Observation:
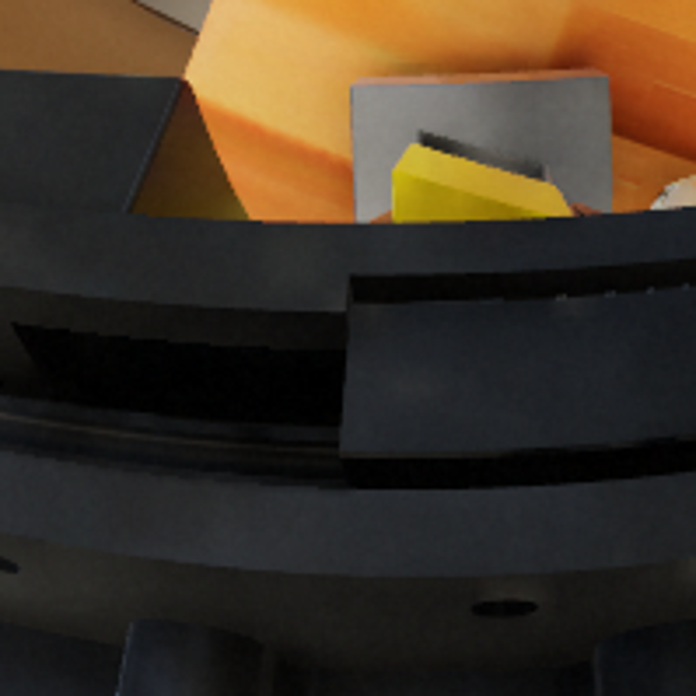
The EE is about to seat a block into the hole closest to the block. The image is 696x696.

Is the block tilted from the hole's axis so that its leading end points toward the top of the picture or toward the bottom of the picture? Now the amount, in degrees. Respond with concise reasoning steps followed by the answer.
Leading end at (486, 264)
10 mm back along its center line: (487, 276)
If it were straight, that would be at (488, 278)
The difference has a component of 2.7 px toward the top of the picture
At about 5.2 px/mm, that's 2.7 / 5.2 = 0.5 mm
Its back end leans asin(0.5 / 10) = 3° that way, so its leading end points toward the bottom of the picture
Answer: 3 degrees down
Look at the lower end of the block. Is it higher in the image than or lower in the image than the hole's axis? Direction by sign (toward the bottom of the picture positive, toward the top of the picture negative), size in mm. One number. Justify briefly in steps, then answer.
Leading end at (486, 264), hole at (486, 234)
Gap along the axis ≈ 44.3 mm
Pushed straight in, it lands at (481, 213)
Its miss has a component of 21.1 px toward the top of the picture
Scale that way ≈ 4.05 px/mm
Offset = 21.1 / 4.05 = 5.2 mm
Answer: -5.2
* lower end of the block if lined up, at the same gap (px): (492, 289)
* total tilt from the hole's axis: 3 degrees
